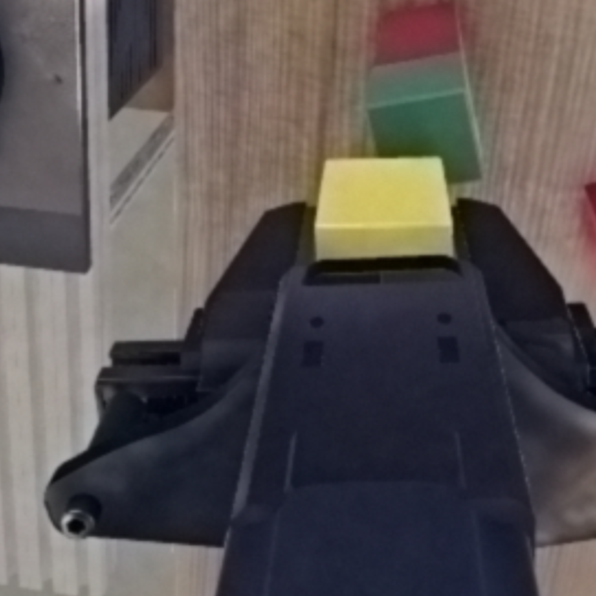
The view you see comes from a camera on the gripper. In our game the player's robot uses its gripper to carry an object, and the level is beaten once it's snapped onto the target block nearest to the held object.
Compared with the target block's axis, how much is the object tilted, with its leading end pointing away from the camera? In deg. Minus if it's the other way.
2

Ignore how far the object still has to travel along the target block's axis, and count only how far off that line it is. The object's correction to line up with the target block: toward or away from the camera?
Toward

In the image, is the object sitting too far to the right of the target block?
No

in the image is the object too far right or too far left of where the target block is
too far left

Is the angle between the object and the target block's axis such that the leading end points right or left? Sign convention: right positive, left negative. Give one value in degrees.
-4

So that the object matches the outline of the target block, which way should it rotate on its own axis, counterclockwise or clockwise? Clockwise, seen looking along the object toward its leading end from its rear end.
counterclockwise

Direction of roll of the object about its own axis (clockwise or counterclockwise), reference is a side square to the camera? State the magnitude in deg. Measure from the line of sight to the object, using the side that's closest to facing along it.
counterclockwise, 1°
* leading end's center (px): (384, 210)
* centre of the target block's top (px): (424, 144)
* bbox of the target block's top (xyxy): [362, 87, 486, 198]
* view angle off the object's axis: 30°
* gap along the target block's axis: 24 mm
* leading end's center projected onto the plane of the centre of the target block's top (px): (389, 163)
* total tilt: 4°
